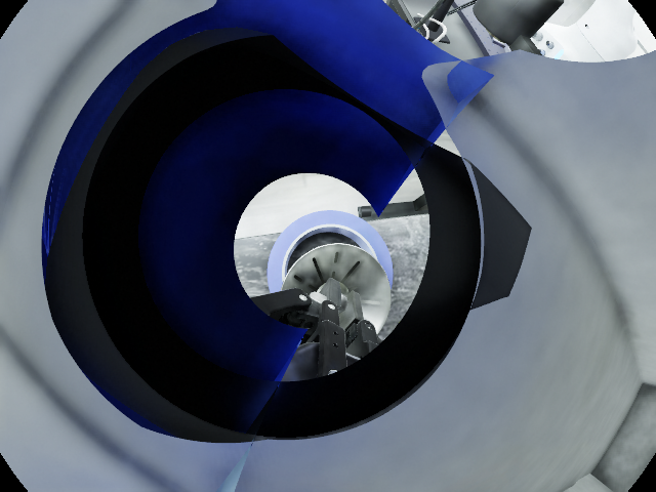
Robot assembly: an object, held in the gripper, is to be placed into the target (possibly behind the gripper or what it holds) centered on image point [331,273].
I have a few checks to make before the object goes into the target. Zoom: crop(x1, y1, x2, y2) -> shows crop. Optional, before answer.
crop(220, 200, 430, 410)
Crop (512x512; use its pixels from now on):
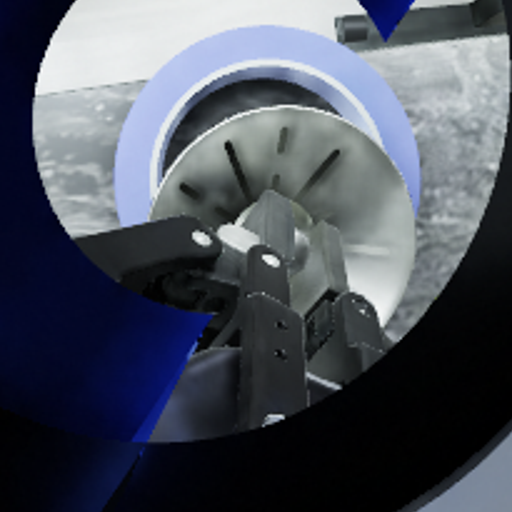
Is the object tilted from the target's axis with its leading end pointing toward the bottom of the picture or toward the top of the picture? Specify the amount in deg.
Unclear from this view: somewhere between 20° up and 14° down. I'd look again from closer, or from another side.
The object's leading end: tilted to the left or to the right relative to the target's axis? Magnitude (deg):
Hard to tell from this view: somewhere between 30° left and 4° right. A closer look or another angle would help.
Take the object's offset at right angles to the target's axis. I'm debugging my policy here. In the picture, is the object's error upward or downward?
Downward
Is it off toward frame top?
No
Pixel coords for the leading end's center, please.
(273, 239)
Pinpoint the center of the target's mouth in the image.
(271, 178)
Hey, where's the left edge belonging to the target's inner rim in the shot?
(155, 177)
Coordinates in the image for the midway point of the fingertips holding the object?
(285, 233)
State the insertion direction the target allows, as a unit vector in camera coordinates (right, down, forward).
[-0.09, 0.11, 0.99]
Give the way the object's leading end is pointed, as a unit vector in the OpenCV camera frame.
[-0.24, 0.03, 0.97]
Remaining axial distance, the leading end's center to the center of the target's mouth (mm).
Unclear when looking along the axis: about 0 to 13 mm. A side view would help.
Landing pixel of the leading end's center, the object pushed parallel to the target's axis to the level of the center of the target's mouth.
(270, 237)
